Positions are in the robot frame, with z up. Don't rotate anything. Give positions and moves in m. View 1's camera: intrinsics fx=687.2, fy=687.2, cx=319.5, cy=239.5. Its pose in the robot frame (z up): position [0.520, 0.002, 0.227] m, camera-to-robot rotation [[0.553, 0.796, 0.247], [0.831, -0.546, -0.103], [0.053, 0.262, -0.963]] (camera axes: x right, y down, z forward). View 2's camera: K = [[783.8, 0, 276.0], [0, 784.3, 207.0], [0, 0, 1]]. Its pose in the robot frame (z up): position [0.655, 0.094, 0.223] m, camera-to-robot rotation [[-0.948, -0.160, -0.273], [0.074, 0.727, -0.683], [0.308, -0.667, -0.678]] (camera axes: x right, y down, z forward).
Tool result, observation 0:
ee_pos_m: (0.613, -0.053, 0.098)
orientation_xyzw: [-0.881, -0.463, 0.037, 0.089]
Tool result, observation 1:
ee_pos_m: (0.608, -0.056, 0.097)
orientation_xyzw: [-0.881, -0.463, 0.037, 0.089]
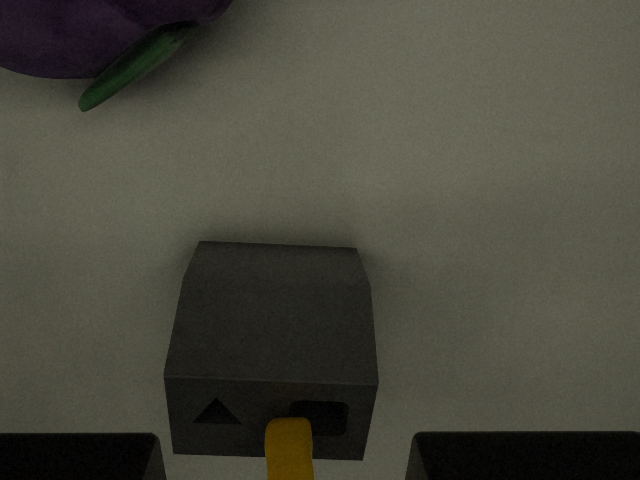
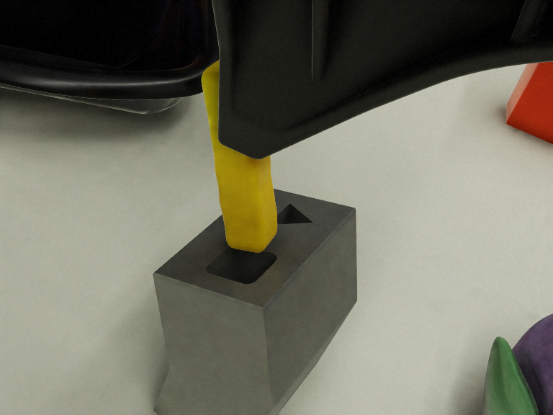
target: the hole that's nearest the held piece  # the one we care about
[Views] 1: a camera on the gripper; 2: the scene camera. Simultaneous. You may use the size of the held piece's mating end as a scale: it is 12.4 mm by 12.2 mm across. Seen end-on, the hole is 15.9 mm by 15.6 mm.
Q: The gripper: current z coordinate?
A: 0.097
